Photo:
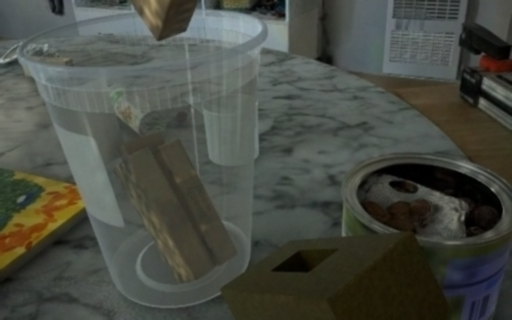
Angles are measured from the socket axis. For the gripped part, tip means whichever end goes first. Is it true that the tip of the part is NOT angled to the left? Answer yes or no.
yes
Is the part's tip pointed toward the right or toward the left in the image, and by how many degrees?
Toward the right, 8°
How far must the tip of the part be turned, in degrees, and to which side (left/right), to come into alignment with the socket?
8 degrees, left
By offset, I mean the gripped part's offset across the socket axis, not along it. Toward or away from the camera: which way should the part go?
Away from the camera
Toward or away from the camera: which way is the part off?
Toward the camera
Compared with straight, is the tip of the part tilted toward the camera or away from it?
The tip is tilted 10° toward the camera.
